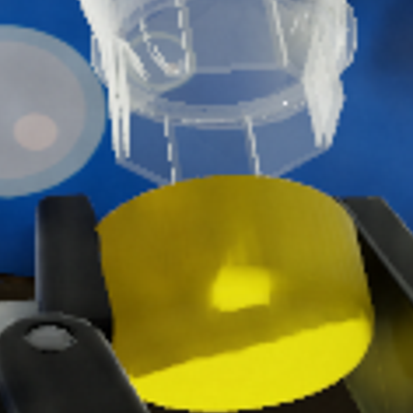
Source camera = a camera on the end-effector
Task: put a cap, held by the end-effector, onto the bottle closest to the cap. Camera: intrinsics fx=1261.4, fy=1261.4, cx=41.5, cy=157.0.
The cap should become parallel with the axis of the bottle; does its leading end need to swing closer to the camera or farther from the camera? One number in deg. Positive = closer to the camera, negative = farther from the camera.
3
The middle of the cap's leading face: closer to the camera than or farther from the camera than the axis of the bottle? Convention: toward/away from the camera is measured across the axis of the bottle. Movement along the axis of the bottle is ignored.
Farther
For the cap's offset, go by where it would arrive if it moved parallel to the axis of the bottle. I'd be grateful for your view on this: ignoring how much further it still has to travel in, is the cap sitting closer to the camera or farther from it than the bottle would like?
farther
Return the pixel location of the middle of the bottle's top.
[227, 131]
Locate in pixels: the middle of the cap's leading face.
[218, 249]
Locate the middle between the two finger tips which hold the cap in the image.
[205, 254]
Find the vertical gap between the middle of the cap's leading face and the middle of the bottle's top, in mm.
11.8 mm
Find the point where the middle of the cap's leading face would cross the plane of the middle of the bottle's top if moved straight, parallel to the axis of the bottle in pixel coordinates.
[206, 173]
